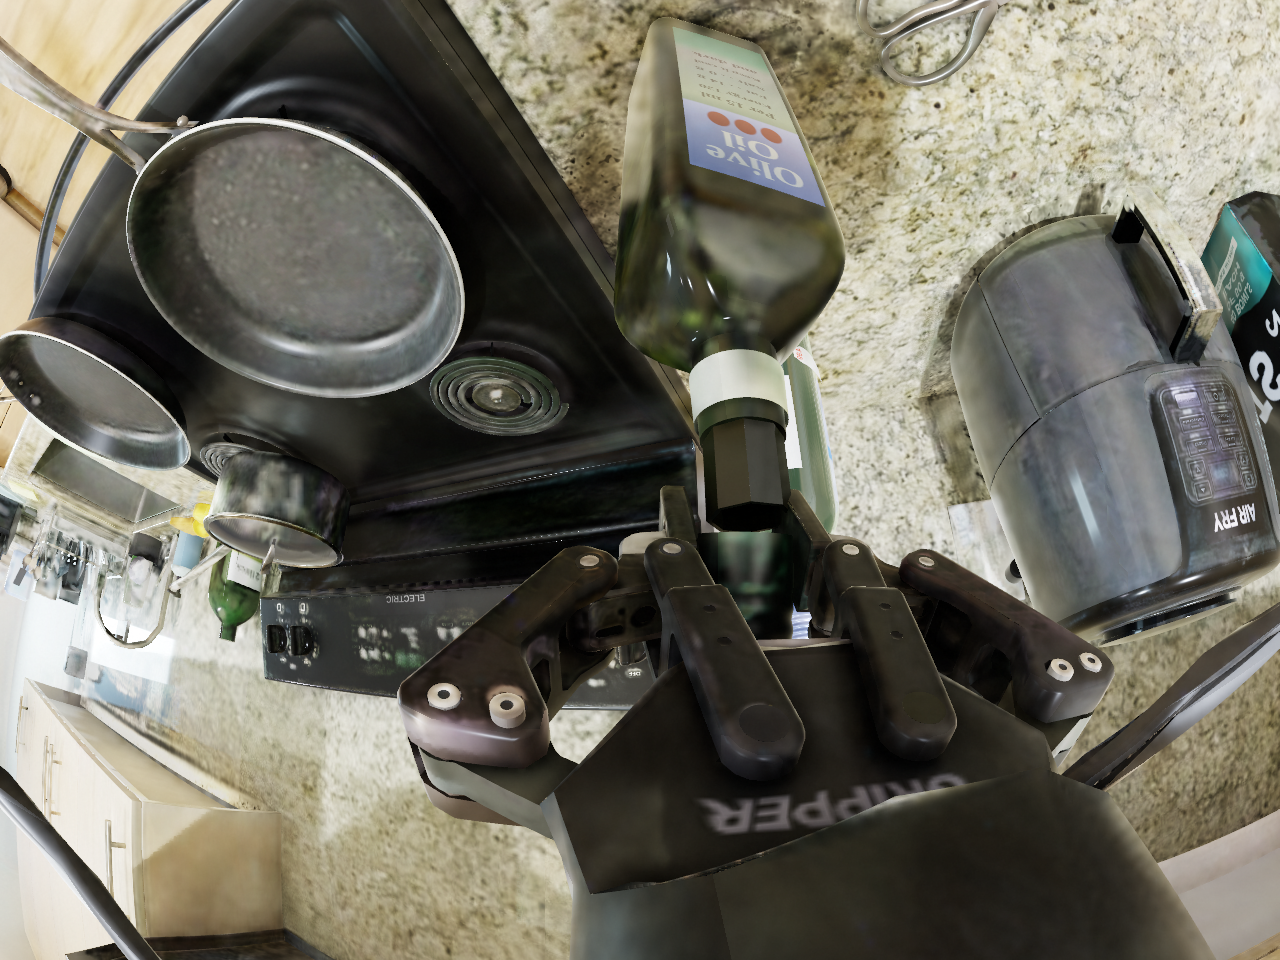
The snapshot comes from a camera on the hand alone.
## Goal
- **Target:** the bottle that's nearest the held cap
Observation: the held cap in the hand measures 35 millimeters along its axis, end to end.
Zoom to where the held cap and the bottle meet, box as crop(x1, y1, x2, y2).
crop(650, 430, 840, 620)
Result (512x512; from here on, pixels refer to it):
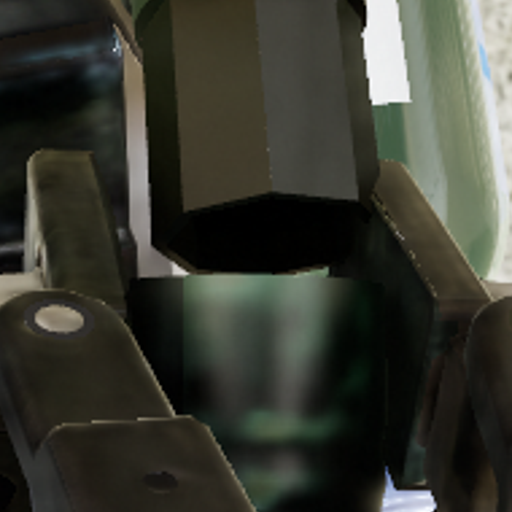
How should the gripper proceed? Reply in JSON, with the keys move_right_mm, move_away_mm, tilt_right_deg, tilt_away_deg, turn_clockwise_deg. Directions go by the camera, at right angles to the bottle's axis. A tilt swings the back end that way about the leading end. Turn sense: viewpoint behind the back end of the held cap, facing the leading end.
{"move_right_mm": 3.5, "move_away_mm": 3.8, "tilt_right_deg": 4, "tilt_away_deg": -14, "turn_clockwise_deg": 0}
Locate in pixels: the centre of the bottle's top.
(268, 239)
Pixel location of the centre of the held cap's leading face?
(239, 289)
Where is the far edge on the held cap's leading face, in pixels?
(243, 302)
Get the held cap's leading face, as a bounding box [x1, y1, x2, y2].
[92, 273, 385, 302]
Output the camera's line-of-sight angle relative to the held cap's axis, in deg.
84.4°
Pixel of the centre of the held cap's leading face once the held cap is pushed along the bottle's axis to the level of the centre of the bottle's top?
(235, 228)
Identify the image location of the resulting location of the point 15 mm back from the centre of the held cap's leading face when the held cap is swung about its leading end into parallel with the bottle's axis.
(247, 429)
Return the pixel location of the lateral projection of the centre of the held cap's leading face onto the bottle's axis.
(273, 299)
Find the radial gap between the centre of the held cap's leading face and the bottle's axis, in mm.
5.1 mm
